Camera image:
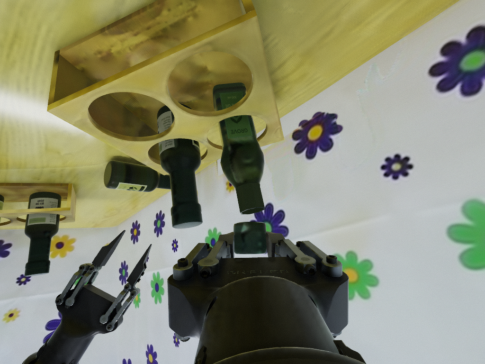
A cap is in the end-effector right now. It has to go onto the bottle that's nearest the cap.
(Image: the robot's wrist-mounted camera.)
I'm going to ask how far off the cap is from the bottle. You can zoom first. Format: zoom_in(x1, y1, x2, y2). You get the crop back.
zoom_in(200, 200, 300, 300)
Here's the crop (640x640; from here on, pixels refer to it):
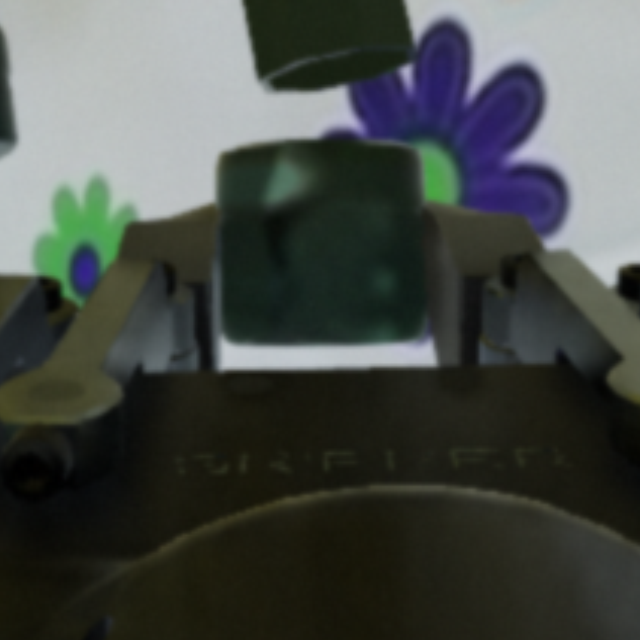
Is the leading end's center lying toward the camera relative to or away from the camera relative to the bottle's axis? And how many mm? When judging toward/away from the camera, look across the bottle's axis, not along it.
Can't tell exactly from this view: probably between 7 mm toward and 3 mm away. A closer look or another angle would help.
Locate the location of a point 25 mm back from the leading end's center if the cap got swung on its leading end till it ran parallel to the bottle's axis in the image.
(352, 313)
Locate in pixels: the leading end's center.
(319, 146)
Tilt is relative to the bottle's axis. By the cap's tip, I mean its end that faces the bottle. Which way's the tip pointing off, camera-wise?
Toward the camera.
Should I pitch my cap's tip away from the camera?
Yes.
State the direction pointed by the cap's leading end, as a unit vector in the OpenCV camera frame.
[-0.02, -0.96, 0.27]
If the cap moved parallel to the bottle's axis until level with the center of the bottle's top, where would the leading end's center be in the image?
(305, 78)
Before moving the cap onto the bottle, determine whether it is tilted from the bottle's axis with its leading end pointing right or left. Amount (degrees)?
Right, 10.0°
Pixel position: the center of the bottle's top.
(339, 70)
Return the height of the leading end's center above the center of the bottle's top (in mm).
11 mm
